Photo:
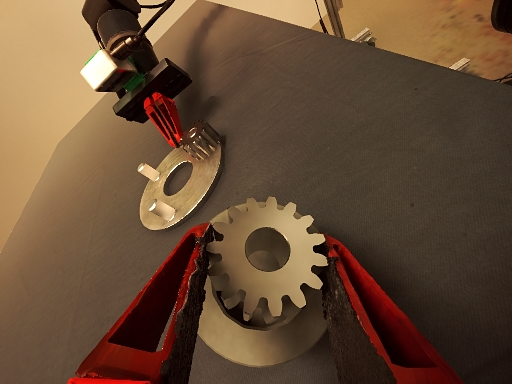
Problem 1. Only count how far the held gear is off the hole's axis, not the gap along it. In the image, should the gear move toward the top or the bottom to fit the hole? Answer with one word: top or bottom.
bottom
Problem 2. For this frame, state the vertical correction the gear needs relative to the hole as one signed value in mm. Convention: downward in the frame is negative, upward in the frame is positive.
-1 mm
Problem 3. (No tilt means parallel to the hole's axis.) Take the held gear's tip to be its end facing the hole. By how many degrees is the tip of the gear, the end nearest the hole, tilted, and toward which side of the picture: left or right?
2° to the left
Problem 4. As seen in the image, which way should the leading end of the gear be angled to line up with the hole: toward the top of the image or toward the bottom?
top
